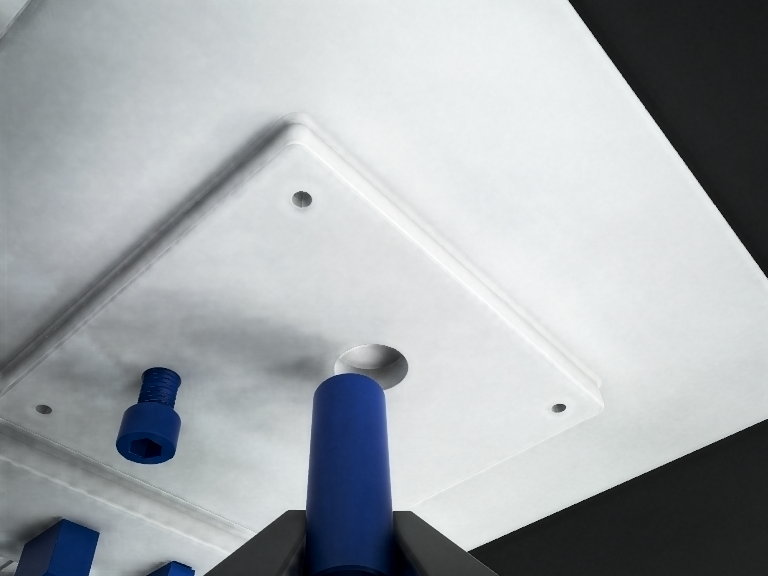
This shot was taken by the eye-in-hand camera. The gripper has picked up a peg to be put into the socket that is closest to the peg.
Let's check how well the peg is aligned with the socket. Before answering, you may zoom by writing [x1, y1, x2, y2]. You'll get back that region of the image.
[170, 206, 540, 576]
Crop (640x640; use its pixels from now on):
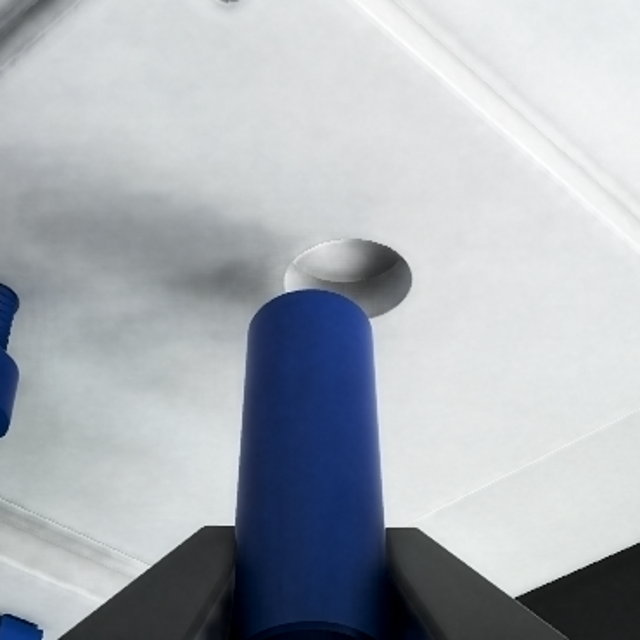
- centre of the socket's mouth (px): (348, 282)
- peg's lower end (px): (310, 335)
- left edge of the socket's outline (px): (285, 284)
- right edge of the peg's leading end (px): (373, 333)
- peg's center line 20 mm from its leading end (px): (310, 451)
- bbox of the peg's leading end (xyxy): [247, 286, 372, 381]
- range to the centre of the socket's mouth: 17.1 cm
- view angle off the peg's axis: 41°
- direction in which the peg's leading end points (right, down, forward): [-0.04, -0.53, 0.84]
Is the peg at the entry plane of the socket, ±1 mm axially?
no
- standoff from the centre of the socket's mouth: 11.2 mm
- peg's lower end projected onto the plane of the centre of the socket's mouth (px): (309, 269)
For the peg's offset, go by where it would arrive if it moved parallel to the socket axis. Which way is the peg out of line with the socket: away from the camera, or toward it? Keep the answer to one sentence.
It is out of line toward the camera.
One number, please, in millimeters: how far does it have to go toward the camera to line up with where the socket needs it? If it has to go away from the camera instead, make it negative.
-2.9 mm
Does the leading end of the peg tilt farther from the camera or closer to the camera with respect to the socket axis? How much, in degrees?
11° farther
